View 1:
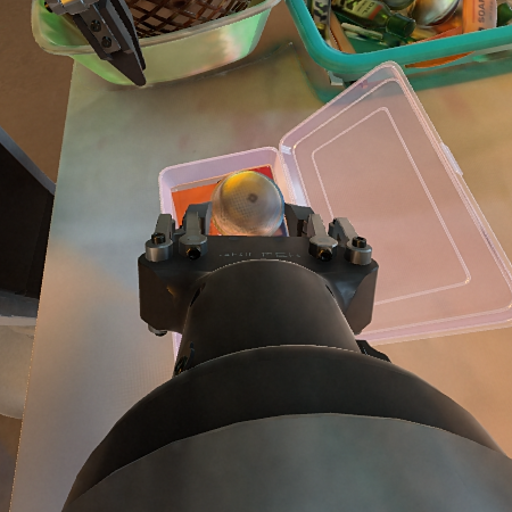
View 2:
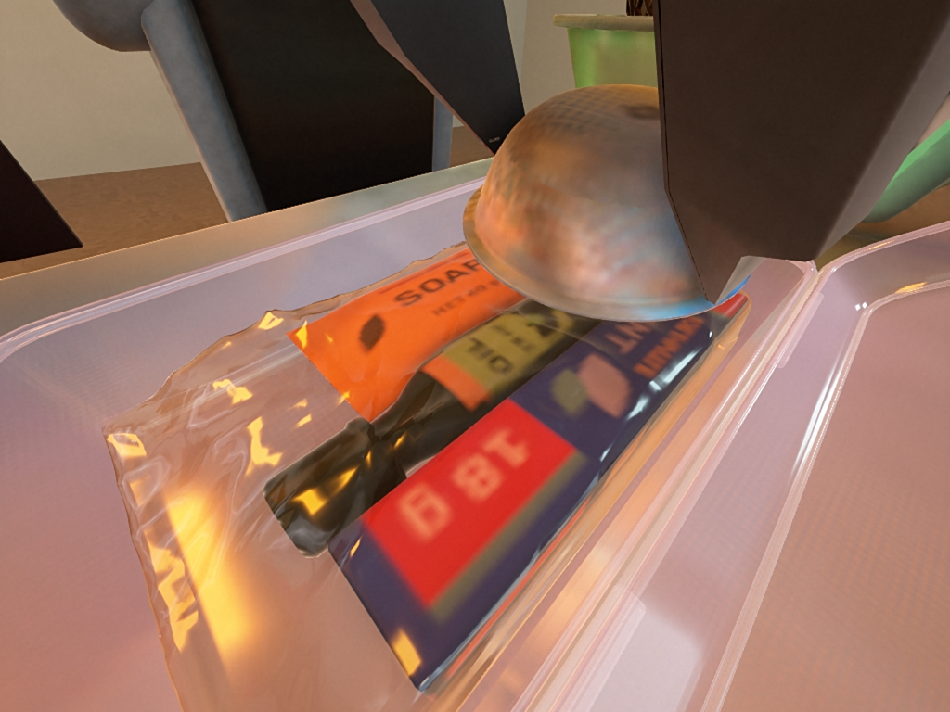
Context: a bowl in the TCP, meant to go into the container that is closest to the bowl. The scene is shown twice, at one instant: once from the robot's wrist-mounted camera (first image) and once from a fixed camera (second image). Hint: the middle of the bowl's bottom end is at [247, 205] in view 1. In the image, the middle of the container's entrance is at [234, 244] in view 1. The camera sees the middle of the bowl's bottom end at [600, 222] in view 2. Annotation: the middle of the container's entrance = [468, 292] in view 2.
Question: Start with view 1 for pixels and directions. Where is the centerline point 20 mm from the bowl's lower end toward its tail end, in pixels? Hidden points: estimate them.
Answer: [248, 197]

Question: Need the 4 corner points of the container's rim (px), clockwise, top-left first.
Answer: [160, 169], [275, 146], [331, 341], [178, 375]

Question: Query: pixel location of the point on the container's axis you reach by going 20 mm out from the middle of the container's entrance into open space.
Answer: [231, 237]

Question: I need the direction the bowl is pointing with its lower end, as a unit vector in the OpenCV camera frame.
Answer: [-0.04, 0.34, 0.94]

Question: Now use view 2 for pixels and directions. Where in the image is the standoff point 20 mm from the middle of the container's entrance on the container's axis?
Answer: [468, 202]

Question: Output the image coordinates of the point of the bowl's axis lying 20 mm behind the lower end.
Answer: [632, 112]

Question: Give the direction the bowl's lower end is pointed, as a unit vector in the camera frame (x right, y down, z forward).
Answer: [0.01, 0.62, 0.78]

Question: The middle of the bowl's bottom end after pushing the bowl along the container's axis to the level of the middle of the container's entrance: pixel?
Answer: [585, 281]

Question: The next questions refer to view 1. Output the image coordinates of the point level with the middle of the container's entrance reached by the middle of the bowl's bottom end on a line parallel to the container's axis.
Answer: [248, 212]

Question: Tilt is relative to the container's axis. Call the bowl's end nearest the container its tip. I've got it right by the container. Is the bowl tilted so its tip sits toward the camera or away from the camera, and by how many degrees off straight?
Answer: Tip away from the camera, 6°

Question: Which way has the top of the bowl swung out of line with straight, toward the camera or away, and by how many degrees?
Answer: Toward the camera, 6°

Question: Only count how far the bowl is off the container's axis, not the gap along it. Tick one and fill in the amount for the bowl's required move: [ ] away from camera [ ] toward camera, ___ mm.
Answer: Toward camera, 23 mm

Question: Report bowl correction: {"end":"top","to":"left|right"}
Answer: {"end":"top","to":"left"}

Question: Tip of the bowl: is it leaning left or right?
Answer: Left.

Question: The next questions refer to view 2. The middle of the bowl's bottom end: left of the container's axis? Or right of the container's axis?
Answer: Right

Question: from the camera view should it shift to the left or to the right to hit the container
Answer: to the left

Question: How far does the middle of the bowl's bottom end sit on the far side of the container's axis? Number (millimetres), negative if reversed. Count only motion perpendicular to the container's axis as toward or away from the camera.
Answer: 10

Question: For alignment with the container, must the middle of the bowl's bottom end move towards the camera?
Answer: Yes

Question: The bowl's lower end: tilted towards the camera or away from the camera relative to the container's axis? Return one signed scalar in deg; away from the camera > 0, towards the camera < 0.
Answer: 8
